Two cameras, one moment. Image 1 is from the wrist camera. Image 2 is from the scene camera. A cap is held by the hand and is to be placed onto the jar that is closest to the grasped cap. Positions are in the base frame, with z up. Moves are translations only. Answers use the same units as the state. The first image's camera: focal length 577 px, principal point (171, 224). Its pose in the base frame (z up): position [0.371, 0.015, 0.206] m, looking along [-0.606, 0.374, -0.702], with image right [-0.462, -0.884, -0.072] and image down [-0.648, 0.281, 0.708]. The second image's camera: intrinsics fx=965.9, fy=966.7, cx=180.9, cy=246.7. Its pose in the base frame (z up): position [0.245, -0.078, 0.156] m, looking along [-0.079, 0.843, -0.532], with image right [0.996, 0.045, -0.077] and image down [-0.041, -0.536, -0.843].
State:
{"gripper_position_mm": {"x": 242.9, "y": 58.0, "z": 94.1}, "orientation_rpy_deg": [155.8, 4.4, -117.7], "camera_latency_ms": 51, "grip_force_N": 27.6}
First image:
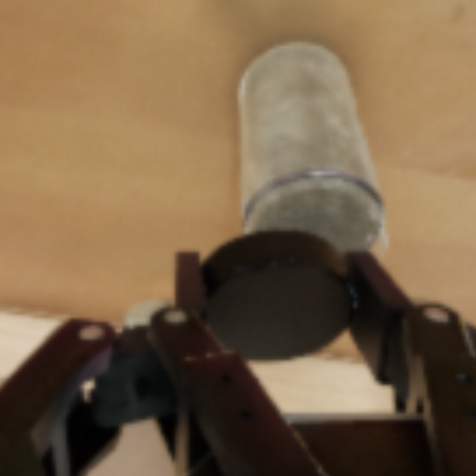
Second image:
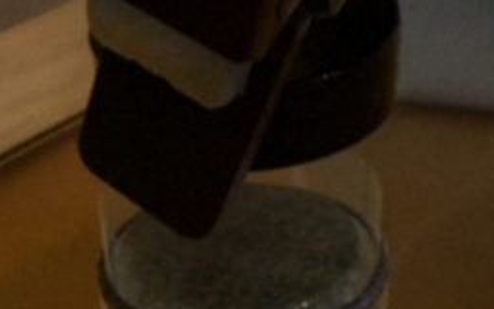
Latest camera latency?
51 ms
